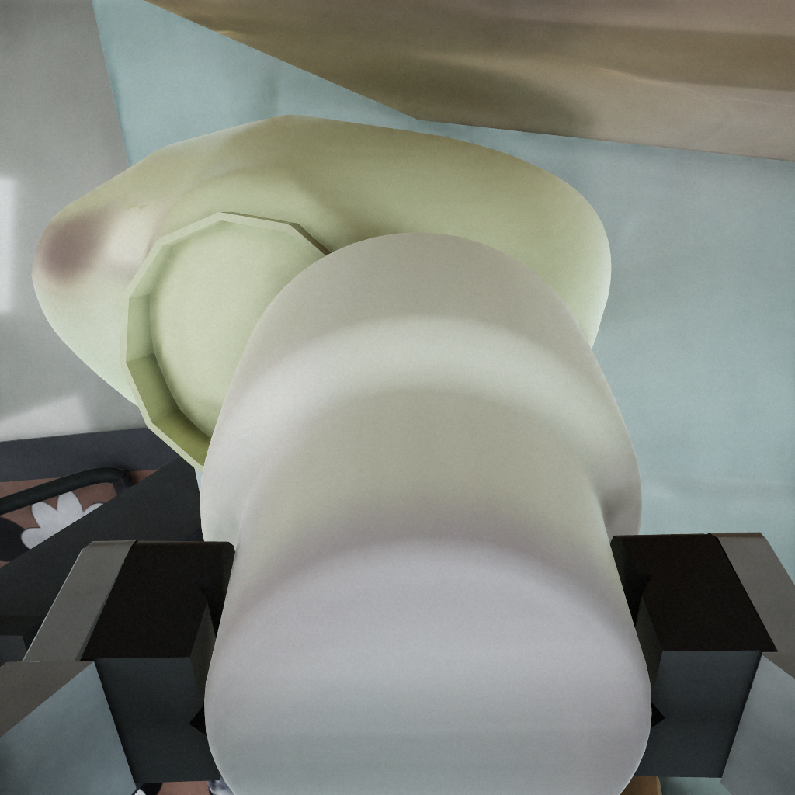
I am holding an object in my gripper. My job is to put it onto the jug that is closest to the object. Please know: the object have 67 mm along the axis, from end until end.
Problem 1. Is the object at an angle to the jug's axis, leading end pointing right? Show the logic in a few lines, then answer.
Leading end at (415, 403)
50 mm back along its center line: (423, 606)
If it were straight, that would be at (311, 524)
The difference has a component of 106.3 px right
At about 9.24 px/mm, that's 106.3 / 9.24 = 11.5 mm
Its tail end leans asin(11.5 / 50) = 13° that way, so its leading end points left
Answer: No

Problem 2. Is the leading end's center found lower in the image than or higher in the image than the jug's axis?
Lower

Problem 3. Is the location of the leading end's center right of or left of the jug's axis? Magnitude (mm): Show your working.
Leading end at (415, 403), jug at (241, 355)
Gap along the axis ≈ 8.5 mm
Pushed straight on, it lands at (426, 391)
Its miss has a component of 184.7 px right
Scale that way ≈ 5.28 px/mm
Offset = 184.7 / 5.28 = 35.0 mm
Answer: Right, 35.0 mm

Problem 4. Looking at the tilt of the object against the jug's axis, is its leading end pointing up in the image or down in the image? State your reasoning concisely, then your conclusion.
Leading end at (415, 403)
50 mm back along its center line: (423, 606)
If it were straight, that would be at (311, 524)
The difference has a component of 79.3 px down in the image
At about 8.72 px/mm, that's 79.3 / 8.72 = 9.1 mm
Its tail end leans asin(9.1 / 50) = 10° that way, so its leading end points up in the image
Answer: Up

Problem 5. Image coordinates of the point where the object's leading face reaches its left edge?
(242, 410)

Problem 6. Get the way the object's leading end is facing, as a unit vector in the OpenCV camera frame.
[0.01, -0.42, 0.91]

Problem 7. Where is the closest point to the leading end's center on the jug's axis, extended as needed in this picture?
(220, 364)

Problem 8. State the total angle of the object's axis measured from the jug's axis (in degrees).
17°
